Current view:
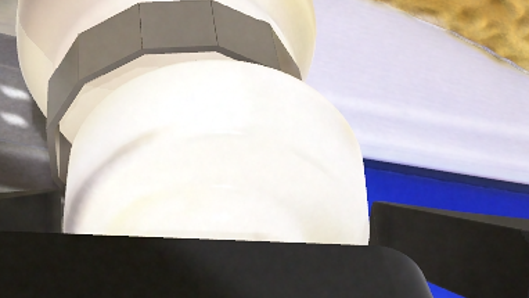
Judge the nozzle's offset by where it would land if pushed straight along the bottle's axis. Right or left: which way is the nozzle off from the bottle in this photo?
It's off to the right.

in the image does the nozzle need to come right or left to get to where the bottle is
left

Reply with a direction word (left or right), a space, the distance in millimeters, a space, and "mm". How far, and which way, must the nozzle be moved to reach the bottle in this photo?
left 6.1 mm

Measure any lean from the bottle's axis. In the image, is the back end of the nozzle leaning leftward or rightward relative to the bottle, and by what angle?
Leftward, 6°

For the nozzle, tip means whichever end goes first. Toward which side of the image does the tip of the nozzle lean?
Right

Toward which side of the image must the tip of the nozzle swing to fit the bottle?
Left
